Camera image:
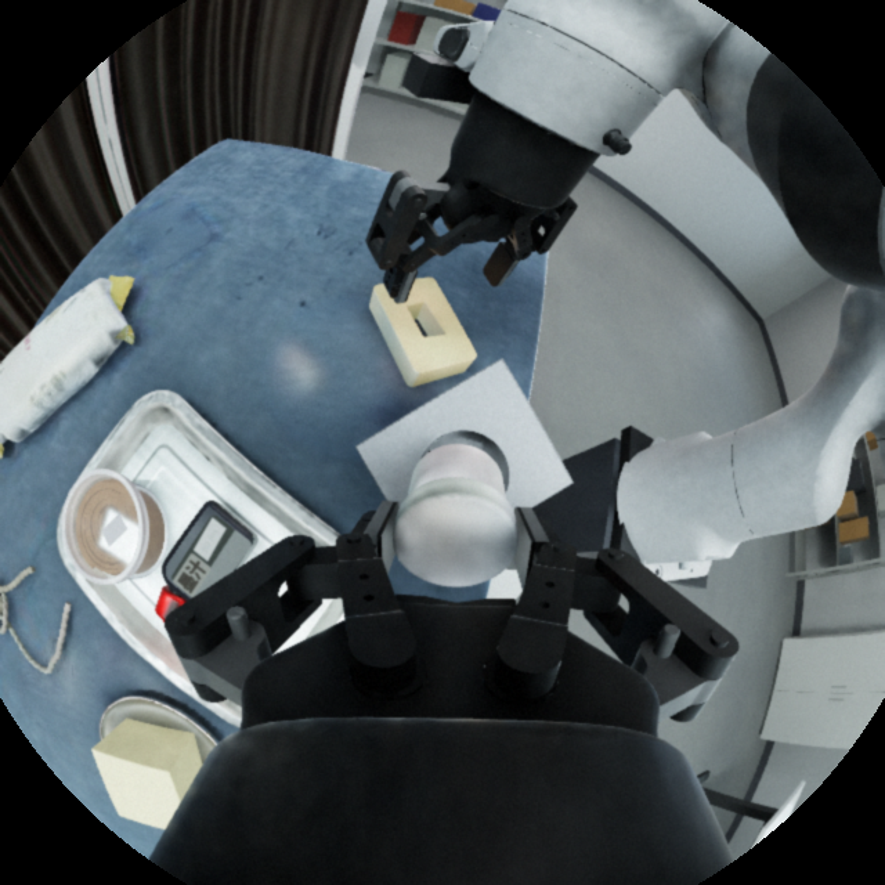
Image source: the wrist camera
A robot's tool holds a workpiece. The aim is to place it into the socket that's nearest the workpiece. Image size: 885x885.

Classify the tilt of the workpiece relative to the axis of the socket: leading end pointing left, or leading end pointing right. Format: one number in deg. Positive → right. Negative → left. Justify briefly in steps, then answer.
Leading end at (457, 482)
30 mm back along its center line: (456, 518)
If it were straight, that would be at (455, 492)
The difference has a component of 1.1 px right
At about 2.25 px/mm, that's 1.1 / 2.25 = 0.5 mm
Its back end leans asin(0.5 / 30) = 1° that way, so its leading end points left
So: -1

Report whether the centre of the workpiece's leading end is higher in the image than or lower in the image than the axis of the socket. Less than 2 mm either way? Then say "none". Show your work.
Leading end at (457, 482), socket at (463, 476)
Gap along the axis ≈ 17.1 mm
Pushed straight in, it lands at (458, 478)
Its miss has a component of 1.4 px toward the bottom of the picture
Scale that way ≈ 1.73 px/mm
Offset = 1.4 / 1.73 = 0.8 mm
So: none

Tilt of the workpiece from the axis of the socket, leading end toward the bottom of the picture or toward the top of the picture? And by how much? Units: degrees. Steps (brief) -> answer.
Leading end at (457, 482)
30 mm back along its center line: (456, 518)
If it were straight, that would be at (455, 492)
The difference has a component of 26.5 px toward the bottom of the picture
At about 2.18 px/mm, that's 26.5 / 2.18 = 12.2 mm
Its back end leans asin(12.2 / 30) = 24° that way, so its leading end points toward the top of the picture
So: 24° up

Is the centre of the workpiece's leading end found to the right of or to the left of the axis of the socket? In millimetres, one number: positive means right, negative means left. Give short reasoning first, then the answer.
Leading end at (457, 482), socket at (463, 476)
Gap along the axis ≈ 17.1 mm
Pushed straight in, it lands at (458, 478)
Its miss has a component of 5.1 px left
Scale that way ≈ 1.75 px/mm
Offset = 5.1 / 1.75 = 2.9 mm
So: -2.9

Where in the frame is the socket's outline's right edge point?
(509, 476)

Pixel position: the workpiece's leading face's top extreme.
(457, 442)

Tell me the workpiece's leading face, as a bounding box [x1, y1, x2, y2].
[413, 443, 501, 517]

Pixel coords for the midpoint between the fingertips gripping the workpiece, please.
(455, 528)

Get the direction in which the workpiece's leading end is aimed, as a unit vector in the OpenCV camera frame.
[0.05, -0.44, 0.90]

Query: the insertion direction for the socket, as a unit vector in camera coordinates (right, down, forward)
[0.07, -0.04, 1.00]

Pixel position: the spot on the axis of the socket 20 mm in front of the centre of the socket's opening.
(462, 482)

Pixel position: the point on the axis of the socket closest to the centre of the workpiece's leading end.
(462, 481)
